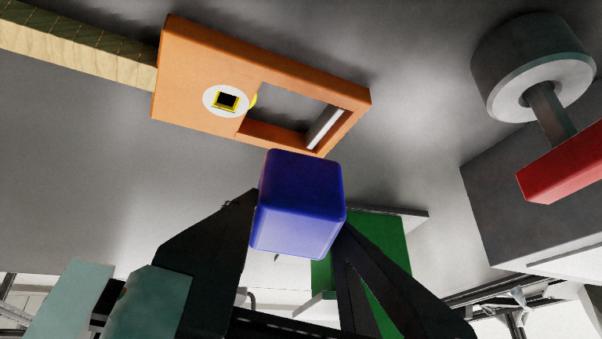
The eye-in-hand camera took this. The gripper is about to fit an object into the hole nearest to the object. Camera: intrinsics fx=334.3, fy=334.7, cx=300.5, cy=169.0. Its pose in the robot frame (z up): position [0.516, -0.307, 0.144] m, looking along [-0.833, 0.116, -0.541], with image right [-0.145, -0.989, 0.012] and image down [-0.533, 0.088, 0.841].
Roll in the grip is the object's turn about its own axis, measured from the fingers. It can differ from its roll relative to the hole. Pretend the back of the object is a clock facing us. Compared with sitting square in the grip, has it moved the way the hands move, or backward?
It has moved backward, 10°.
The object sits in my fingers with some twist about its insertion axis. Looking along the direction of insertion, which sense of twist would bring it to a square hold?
Clockwise
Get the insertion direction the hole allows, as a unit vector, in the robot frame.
[0.00, 0.00, -1.00]
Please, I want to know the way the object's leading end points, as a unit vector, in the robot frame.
[-0.26, 0.01, -0.97]
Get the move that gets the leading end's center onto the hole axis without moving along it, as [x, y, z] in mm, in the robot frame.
[11.4, 0.5, 0.0]
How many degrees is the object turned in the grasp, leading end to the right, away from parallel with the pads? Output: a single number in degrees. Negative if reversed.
-1
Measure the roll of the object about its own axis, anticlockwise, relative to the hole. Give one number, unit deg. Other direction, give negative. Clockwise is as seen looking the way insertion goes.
10
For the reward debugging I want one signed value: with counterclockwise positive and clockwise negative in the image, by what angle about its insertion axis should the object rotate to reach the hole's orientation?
-10°
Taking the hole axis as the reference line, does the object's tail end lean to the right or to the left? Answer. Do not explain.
left
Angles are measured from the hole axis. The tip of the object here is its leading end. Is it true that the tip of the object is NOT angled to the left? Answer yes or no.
yes
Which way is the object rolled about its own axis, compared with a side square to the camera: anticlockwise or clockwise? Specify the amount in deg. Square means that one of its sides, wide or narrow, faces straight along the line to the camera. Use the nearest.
clockwise, 13 deg
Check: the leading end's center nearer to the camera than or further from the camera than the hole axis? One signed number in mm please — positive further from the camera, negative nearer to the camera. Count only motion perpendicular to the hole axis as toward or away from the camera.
11.1
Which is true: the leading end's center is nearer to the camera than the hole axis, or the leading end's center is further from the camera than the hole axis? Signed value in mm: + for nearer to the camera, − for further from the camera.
-11.1
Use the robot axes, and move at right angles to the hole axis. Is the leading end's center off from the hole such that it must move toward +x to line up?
yes
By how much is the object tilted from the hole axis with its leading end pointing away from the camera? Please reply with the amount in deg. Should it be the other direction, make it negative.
15
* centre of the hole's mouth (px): (293, 122)
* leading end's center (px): (297, 177)
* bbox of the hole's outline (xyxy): [236, 81, 353, 153]
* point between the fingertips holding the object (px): (295, 207)
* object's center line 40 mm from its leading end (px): (295, 235)
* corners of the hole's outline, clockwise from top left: (261, 81), (353, 112), (316, 153), (236, 131)
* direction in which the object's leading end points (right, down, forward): [0.01, -0.67, 0.74]
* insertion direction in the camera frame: [-0.01, -0.84, 0.54]
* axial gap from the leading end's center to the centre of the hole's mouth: 31.1 mm
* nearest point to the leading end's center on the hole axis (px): (292, 166)
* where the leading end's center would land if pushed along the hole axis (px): (296, 134)
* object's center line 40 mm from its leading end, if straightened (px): (297, 245)
